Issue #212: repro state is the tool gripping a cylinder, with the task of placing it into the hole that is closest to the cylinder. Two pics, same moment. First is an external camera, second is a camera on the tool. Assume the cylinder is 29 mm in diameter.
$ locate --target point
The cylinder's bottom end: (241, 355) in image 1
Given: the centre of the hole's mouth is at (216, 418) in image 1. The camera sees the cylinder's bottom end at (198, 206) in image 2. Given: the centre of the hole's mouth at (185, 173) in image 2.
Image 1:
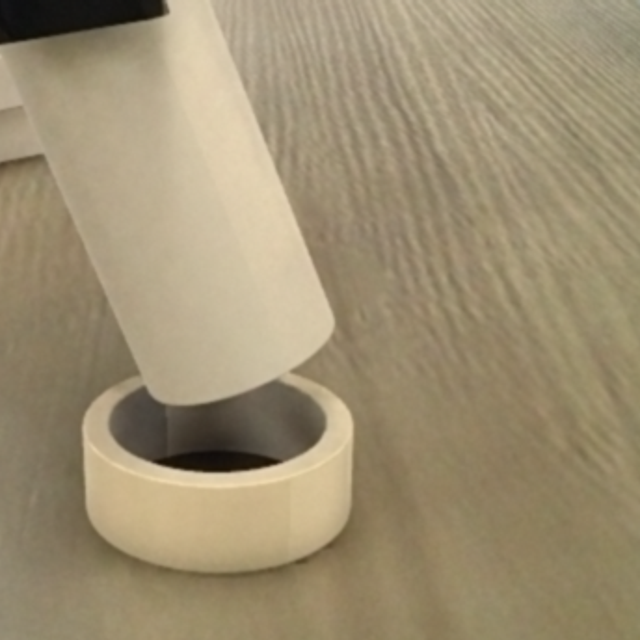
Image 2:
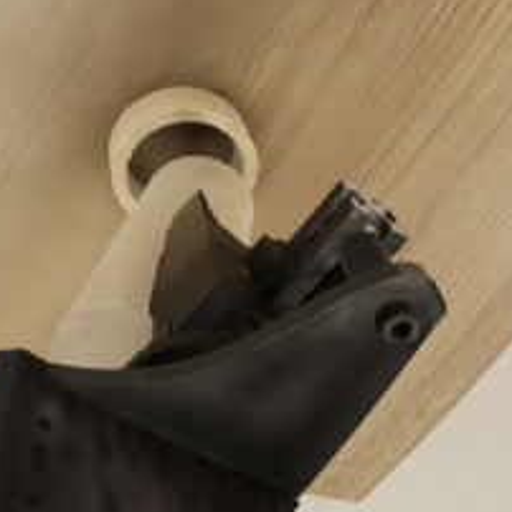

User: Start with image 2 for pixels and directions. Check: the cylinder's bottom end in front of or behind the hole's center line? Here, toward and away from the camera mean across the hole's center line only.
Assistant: Behind
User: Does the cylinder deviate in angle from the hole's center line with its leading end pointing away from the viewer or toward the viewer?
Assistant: Away
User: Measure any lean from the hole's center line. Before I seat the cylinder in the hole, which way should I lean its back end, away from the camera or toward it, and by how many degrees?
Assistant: Away from the camera, by 17 degrees.
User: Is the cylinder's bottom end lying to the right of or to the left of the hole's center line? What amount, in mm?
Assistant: Right, 1.0 mm
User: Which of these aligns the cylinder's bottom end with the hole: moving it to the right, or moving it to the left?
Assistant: Left
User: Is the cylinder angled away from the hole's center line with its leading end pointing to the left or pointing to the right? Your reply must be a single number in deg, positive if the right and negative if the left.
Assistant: 12
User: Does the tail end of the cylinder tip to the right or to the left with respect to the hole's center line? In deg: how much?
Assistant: Left, 12°
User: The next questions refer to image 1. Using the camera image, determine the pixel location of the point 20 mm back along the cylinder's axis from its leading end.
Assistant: (190, 233)
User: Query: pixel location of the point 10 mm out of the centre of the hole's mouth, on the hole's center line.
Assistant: (216, 358)
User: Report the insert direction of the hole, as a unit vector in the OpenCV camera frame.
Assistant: [0.05, 0.91, 0.40]
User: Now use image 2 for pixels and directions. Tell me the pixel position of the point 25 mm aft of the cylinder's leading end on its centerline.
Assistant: (185, 240)
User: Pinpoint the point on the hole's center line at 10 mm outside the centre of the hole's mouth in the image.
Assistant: (191, 192)
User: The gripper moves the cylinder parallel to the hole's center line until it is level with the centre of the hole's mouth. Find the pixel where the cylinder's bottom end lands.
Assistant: (192, 184)
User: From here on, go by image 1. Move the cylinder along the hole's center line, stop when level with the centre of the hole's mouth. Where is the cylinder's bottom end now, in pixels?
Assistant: (241, 425)
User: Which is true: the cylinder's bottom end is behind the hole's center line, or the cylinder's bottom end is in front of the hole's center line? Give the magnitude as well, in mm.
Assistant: In front, 2.2 mm
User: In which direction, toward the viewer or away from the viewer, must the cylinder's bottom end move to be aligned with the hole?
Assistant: Away
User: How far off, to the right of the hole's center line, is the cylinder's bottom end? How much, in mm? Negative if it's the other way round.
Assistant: 3.7
